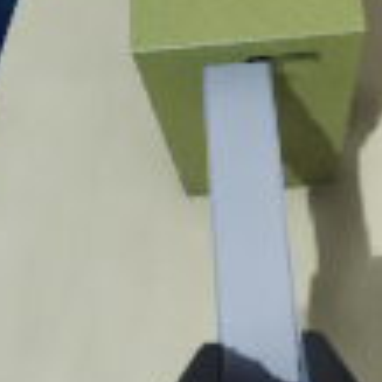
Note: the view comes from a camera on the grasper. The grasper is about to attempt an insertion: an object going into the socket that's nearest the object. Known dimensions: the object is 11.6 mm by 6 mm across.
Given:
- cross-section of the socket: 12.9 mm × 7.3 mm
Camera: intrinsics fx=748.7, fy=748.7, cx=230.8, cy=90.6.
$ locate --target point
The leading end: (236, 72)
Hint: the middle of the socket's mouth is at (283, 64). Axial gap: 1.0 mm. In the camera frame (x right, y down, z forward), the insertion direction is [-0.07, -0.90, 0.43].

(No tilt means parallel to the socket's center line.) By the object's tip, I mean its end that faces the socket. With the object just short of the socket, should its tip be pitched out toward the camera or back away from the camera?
Out toward the camera

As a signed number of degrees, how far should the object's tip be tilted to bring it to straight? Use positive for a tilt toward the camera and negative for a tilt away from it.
+2.6°

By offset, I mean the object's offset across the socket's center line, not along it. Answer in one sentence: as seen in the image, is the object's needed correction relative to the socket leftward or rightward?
Its needed correction is rightward.

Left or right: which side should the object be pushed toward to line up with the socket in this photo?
right

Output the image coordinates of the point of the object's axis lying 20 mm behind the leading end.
(245, 180)

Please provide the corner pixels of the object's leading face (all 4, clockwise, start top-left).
(202, 66), (270, 61), (270, 78), (204, 83)

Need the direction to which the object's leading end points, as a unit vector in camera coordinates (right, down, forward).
[-0.07, -0.88, 0.47]

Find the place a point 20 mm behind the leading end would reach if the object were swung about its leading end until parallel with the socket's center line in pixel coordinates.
(246, 182)

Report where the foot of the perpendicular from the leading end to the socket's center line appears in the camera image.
(284, 69)

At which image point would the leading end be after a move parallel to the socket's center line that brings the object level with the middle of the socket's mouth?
(236, 67)
